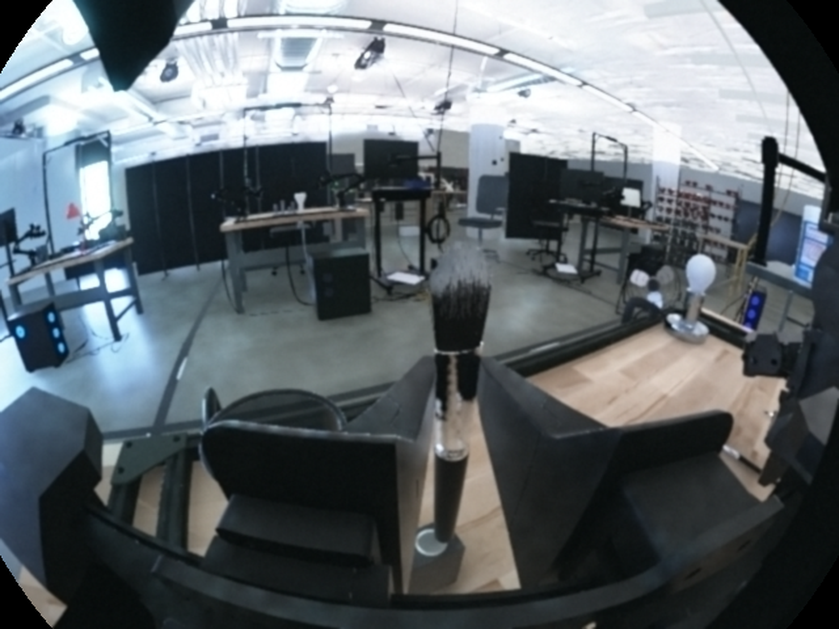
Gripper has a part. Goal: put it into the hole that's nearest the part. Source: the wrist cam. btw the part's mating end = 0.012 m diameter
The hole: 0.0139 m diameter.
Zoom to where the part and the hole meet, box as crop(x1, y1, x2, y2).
crop(370, 440, 510, 580)
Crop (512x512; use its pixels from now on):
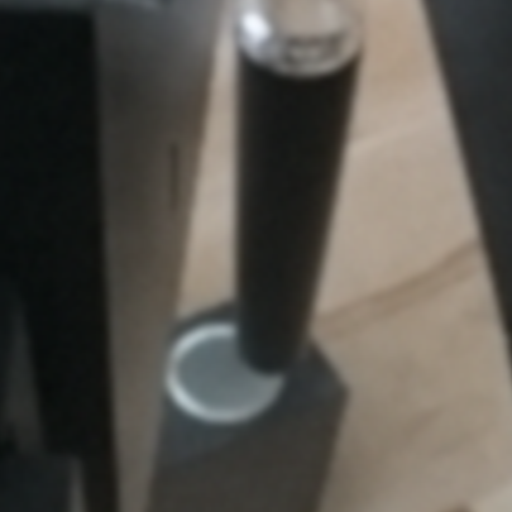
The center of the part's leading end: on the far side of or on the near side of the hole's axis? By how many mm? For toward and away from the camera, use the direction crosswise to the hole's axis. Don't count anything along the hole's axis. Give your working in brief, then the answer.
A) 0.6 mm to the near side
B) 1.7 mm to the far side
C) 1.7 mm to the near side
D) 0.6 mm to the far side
Lower end at (269, 359), hole at (224, 372)
Gap along the axis ≈ 2.0 mm
Pushed straight in, it lands at (268, 366)
Its miss has a component of 9.7 px to the far side
Scale that way ≈ 5.59 px/mm
Offset = 9.7 / 5.59 = 1.7 mm
Answer: B
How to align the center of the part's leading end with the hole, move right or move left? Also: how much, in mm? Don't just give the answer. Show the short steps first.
Lower end at (269, 359), hole at (224, 372)
Gap along the axis ≈ 2.0 mm
Pushed straight in, it lands at (268, 366)
Its miss has a component of 42.6 px right
Scale that way ≈ 6.87 px/mm
Offset = 42.6 / 6.87 = 6.2 mm
Answer: 6.2 mm left
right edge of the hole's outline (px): (273, 376)
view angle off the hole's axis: 28°
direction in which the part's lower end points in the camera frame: [0.00, 0.92, 0.39]
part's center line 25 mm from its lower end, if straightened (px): (280, 272)
